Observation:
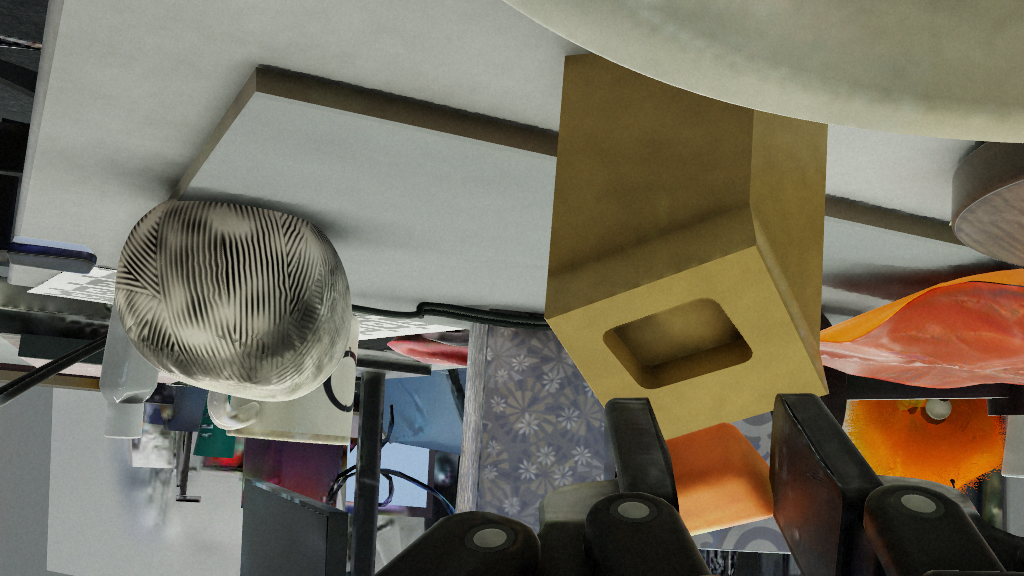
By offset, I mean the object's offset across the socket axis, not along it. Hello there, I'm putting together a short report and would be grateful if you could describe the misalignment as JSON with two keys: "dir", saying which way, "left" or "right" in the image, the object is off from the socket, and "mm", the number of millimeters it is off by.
{"dir": "right", "mm": 2.2}
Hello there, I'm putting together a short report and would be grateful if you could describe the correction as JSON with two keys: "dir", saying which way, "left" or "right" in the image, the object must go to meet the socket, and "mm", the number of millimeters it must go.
{"dir": "left", "mm": 2.2}
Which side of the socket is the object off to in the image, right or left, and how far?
Right, 2.2 mm
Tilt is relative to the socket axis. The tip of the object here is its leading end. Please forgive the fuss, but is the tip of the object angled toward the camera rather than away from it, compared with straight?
Yes
